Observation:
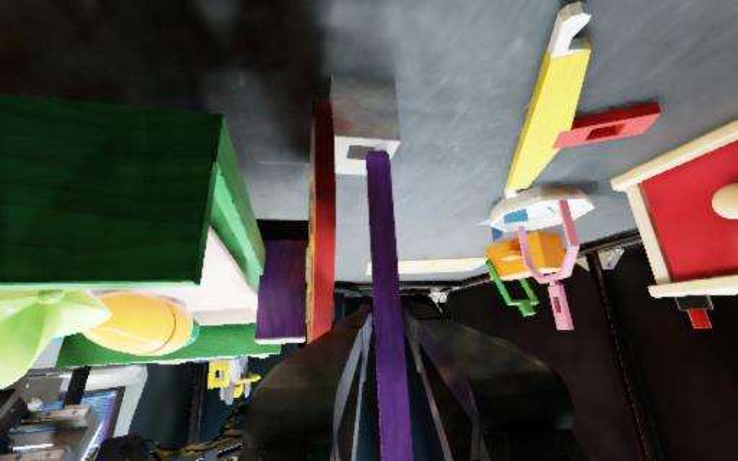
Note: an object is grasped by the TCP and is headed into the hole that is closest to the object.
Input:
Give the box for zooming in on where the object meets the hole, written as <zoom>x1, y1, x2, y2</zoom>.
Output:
<zoom>300, 80, 450, 230</zoom>
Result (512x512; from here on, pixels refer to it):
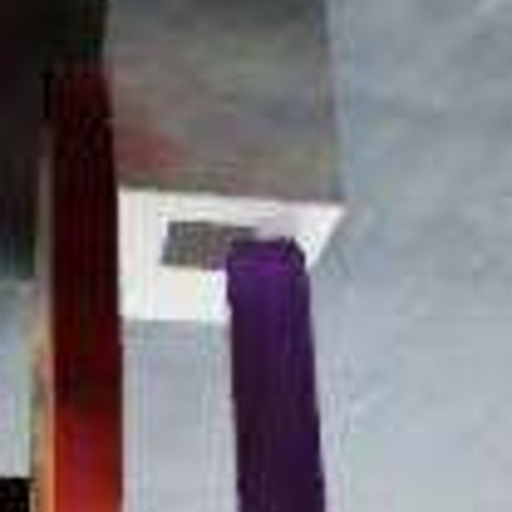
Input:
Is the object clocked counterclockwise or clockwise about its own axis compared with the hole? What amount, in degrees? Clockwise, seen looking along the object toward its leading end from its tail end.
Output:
counterclockwise, 14°
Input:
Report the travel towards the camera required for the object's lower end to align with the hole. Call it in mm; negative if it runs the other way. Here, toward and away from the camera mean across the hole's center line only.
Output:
2
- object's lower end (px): (264, 252)
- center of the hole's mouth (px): (206, 247)
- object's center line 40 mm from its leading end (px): (280, 506)
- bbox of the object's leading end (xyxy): [229, 233, 298, 271]
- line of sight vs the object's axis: 61°
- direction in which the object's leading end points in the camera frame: [-0.05, -0.96, 0.26]
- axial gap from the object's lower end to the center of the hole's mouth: 1 mm
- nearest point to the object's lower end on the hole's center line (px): (207, 250)
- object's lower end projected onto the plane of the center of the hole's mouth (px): (264, 249)
